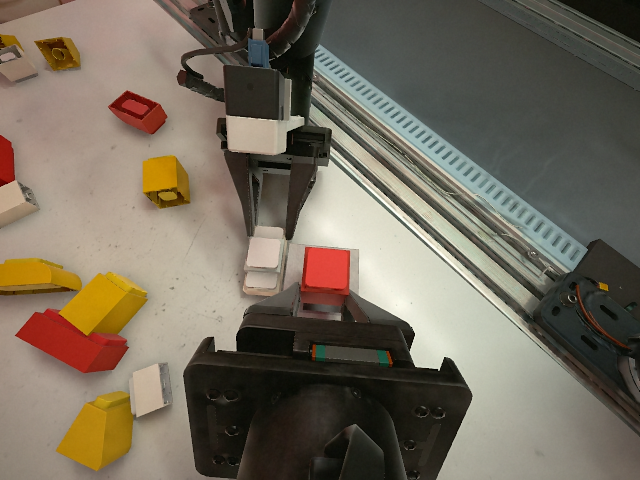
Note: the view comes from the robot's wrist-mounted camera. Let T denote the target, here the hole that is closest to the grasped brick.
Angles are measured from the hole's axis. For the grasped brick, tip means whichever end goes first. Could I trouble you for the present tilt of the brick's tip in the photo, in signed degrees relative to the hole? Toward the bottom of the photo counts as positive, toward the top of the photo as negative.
+2°
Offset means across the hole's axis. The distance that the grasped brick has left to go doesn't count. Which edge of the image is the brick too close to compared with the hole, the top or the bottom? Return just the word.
top
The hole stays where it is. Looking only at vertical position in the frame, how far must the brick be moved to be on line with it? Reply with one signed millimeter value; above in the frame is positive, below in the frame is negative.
-3.1 mm
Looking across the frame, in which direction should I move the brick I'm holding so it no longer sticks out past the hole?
To the right.
